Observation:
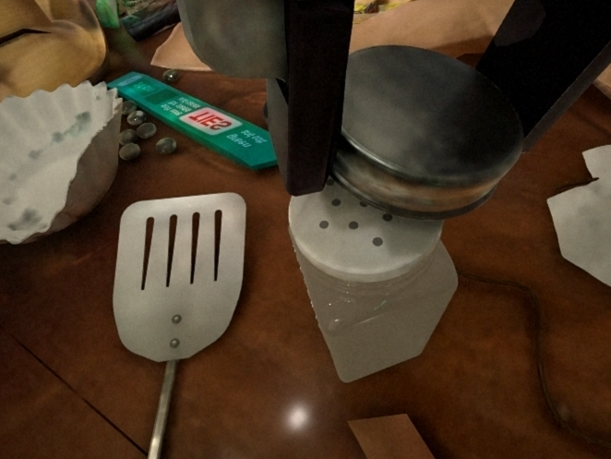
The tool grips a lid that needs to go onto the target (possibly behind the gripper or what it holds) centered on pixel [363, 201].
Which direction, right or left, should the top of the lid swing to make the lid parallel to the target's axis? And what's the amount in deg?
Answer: 15° left
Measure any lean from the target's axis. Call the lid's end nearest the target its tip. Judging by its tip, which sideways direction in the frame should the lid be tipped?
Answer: Right
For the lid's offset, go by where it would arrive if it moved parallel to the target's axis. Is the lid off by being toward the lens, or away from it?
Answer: Away from the lens, 9.8 mm.
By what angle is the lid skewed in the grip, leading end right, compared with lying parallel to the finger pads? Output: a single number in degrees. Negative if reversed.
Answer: 0
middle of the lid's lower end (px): [404, 140]
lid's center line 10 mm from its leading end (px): [420, 105]
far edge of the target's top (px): [367, 147]
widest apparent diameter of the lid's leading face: 194 px
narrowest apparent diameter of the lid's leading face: 131 px
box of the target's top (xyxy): [287, 148, 444, 270]
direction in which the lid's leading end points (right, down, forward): [-0.11, 0.55, 0.83]
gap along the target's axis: 11.3 mm
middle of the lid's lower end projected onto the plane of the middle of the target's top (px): [401, 173]
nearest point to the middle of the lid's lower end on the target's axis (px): [362, 170]
